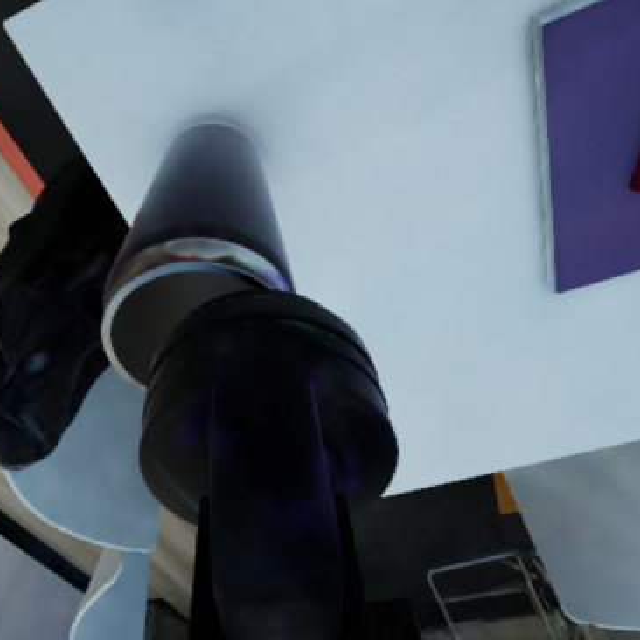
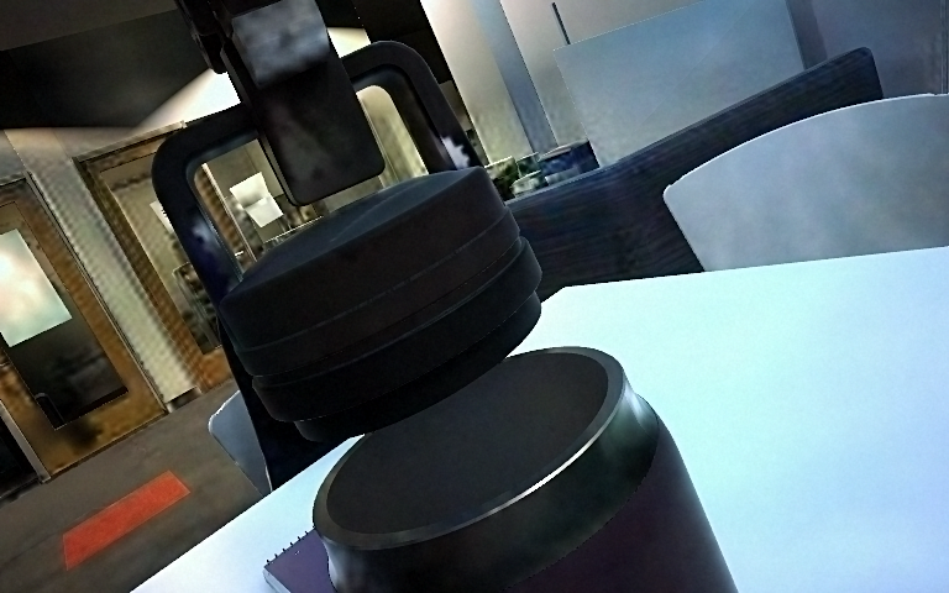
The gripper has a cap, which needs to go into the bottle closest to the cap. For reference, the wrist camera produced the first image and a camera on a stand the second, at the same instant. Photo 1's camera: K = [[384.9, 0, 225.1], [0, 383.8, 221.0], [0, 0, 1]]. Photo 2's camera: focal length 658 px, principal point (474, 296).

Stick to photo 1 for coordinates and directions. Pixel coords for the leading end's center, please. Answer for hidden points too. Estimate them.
(258, 365)
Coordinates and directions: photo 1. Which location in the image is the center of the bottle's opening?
(198, 342)
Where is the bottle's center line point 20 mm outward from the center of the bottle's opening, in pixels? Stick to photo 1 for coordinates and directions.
(194, 383)
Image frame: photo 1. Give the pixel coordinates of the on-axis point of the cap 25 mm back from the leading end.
(263, 428)
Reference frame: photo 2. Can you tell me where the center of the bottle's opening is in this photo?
(465, 429)
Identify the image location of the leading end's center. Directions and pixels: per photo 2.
(420, 360)
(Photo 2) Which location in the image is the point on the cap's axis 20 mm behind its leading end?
(384, 293)
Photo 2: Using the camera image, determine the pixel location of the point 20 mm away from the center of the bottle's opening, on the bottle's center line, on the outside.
(428, 354)
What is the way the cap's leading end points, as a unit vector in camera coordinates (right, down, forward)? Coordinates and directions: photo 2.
[0.44, 0.87, 0.23]
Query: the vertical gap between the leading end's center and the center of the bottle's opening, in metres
0.0133
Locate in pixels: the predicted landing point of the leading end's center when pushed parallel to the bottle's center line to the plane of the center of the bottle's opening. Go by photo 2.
(441, 403)
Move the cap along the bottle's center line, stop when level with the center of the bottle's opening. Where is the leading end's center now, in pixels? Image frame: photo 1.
(256, 339)
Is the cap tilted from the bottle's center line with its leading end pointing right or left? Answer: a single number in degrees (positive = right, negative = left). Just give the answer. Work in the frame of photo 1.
0.7
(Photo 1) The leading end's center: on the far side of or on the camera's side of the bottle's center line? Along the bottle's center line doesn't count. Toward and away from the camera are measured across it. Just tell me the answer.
Camera's side
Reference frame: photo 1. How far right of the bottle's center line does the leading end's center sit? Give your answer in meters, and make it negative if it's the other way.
0.0234
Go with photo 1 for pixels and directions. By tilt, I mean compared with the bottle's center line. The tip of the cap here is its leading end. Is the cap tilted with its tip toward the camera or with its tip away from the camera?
It's tilted 1.6° with its tip away from the camera.
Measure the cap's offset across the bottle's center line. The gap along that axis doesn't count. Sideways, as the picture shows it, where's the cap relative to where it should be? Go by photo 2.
Too far left
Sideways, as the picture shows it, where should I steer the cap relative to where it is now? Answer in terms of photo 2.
Further right
